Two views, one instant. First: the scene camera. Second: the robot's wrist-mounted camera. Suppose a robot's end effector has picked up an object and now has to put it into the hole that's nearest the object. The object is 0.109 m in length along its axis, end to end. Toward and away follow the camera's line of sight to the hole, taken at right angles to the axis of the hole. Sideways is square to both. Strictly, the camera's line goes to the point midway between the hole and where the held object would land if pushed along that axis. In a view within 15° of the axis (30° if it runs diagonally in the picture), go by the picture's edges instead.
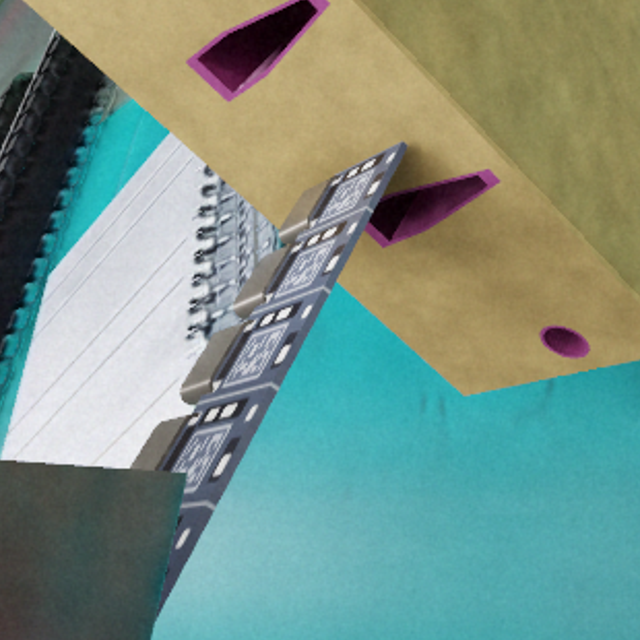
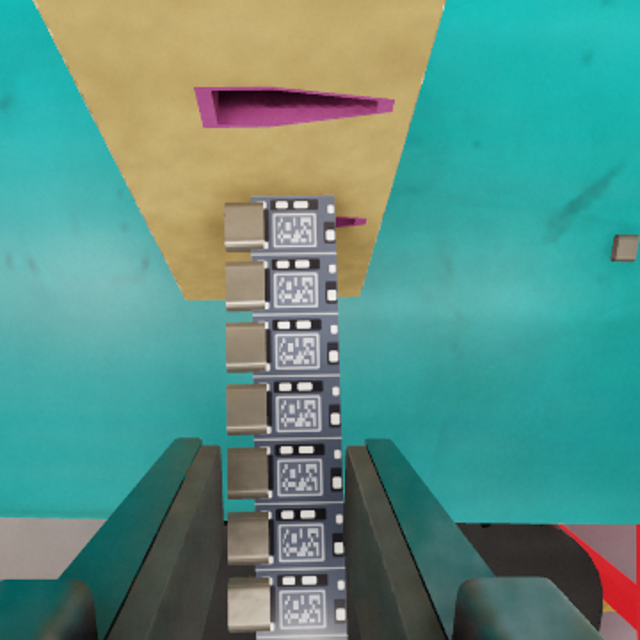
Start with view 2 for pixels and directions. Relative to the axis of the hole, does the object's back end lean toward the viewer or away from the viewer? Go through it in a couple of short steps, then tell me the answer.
If it were straight, the object would be seen about 57° from end-on
It's seen about 62° from end-on
Its back end leans 62 - 57 = 5° away from the viewer, so its leading end points toward the viewer
Answer: Away
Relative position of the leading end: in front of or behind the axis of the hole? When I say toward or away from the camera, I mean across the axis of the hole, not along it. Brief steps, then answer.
View 2: leading end at [280, 196], hole at [296, 222]
View 1: leading end at [360, 165], hole at [425, 205]
Let g be the gap along the axis, d the offset away from view 2's camera, and s the offset to the right in view 2
s ≈ -2.9 mm
In view 2 it looks -4.4 mm out along the axis: 0.86 g + 0.5 d + 0.01 s = -4.4
In view 1 it looks -10.1 mm across the axis (right is positive): 0.91 d + 0.41 s = -10.1
Solving: g = 0.6 mm, d = -9.8 mm
Answer: In front
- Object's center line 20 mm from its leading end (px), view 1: [286, 294]
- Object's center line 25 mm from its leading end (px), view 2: [284, 333]
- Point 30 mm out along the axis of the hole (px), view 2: [300, 370]
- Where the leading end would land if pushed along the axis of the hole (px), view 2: [280, 193]
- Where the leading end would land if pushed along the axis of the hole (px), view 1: [362, 162]
